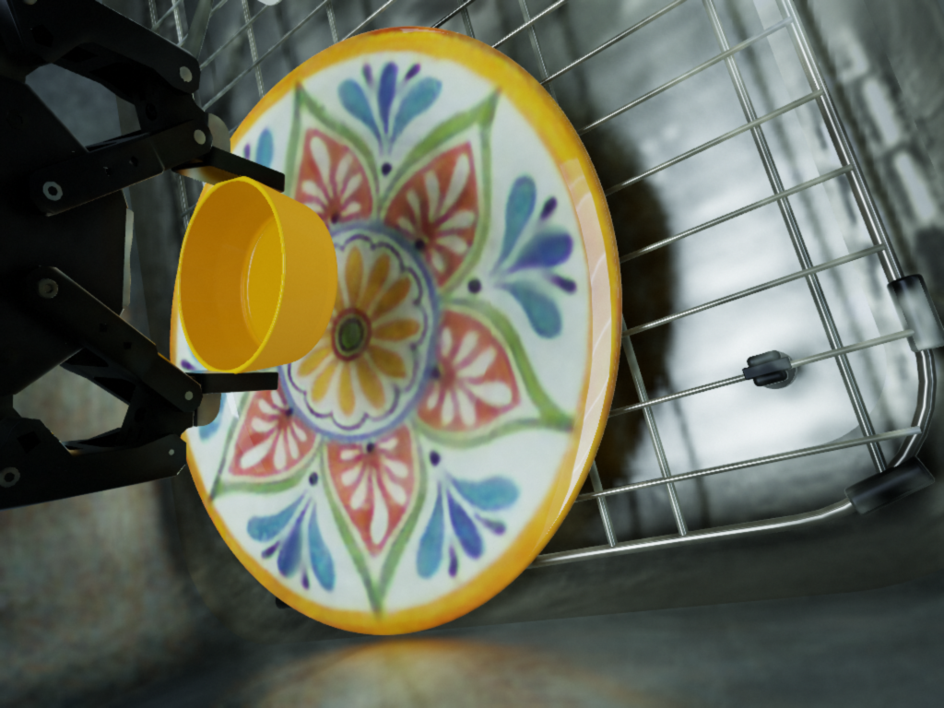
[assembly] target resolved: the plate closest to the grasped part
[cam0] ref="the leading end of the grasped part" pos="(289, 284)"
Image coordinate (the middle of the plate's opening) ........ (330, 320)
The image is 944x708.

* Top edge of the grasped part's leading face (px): (297, 205)
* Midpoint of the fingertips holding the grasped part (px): (278, 285)
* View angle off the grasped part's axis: 55°
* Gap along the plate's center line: 29.1 mm
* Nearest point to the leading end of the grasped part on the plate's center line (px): (279, 315)
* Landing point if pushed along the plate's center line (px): (340, 292)
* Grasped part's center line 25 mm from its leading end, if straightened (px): (237, 276)
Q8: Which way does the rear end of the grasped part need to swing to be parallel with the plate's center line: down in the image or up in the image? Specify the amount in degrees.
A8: Up, 1°
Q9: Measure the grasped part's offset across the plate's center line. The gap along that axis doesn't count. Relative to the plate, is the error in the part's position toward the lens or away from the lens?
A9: Toward the lens
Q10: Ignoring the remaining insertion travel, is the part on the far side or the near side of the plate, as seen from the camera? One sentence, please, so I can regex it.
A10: It is on the near side.
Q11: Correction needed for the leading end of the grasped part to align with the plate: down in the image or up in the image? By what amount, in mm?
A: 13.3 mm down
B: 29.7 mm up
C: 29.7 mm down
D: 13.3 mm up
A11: A
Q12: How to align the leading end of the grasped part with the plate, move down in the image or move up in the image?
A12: Down
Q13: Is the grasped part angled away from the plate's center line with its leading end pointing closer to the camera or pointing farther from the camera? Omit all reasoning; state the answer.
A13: Closer
